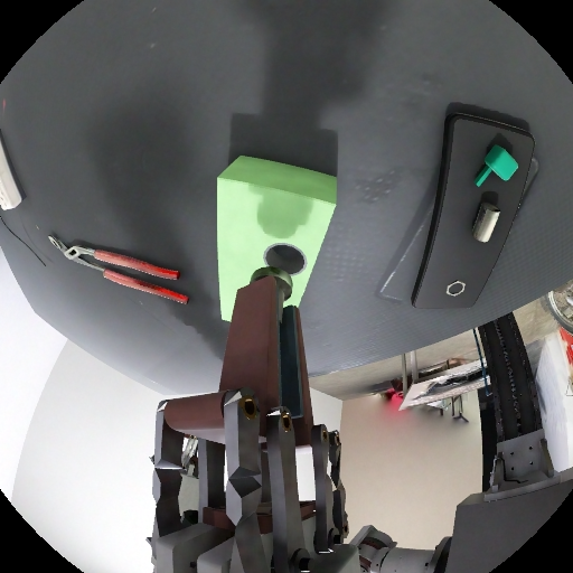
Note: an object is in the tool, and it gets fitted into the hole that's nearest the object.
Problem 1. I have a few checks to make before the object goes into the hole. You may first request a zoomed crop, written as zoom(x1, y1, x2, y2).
zoom(220, 200, 350, 330)
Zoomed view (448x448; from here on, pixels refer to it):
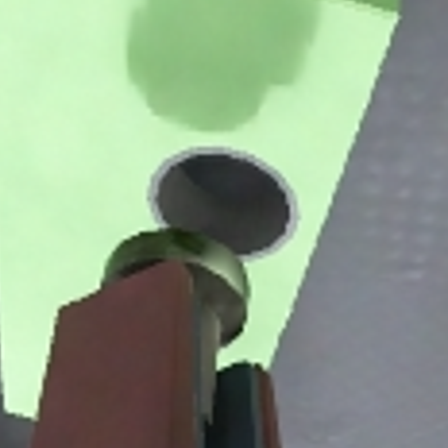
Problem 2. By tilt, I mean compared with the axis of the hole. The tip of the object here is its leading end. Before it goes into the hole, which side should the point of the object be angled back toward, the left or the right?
It should be angled back toward the right.
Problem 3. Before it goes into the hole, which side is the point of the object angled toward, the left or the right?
It's angled toward the left.
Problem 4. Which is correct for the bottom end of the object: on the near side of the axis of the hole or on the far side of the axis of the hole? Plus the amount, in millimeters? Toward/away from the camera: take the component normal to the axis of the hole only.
near side, 8 mm
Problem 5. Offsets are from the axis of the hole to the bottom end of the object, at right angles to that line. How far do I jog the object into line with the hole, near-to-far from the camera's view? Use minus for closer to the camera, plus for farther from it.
+8 mm
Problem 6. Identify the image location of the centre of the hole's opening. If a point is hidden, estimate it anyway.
(222, 207)
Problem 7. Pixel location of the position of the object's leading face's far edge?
(165, 327)
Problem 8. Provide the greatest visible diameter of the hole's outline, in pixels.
136 px
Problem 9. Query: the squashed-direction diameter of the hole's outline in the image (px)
98 px
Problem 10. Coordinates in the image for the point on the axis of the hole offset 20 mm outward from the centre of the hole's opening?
(202, 283)
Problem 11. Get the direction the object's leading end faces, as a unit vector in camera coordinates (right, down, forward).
[0.08, -0.74, 0.67]
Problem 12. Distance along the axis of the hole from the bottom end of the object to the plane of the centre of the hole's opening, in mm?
28 mm
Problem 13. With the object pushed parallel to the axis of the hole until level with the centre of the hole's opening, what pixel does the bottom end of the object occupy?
(209, 173)
